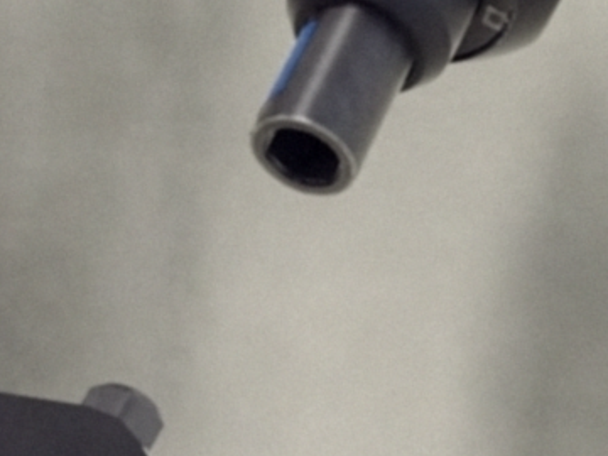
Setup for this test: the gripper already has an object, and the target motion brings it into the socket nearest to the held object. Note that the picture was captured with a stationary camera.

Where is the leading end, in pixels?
(129, 405)
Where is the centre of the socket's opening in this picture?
(302, 158)
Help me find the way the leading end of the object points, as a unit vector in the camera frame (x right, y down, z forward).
[0.34, -0.67, 0.67]
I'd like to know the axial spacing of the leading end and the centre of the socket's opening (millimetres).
32.5 mm
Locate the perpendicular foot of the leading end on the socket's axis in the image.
(153, 454)
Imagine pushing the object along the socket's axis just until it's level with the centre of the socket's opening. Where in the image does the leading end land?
(283, 108)
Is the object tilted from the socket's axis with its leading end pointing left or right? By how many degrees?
Right, 2°
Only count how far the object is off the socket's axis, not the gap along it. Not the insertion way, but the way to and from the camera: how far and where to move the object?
5.1 mm farther from the camera
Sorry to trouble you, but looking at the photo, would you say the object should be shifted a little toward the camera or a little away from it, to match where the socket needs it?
away
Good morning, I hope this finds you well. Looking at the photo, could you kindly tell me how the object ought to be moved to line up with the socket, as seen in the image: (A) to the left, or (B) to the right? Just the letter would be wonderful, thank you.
B
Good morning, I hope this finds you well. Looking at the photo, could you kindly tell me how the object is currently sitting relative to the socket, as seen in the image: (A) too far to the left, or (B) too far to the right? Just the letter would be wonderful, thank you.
A
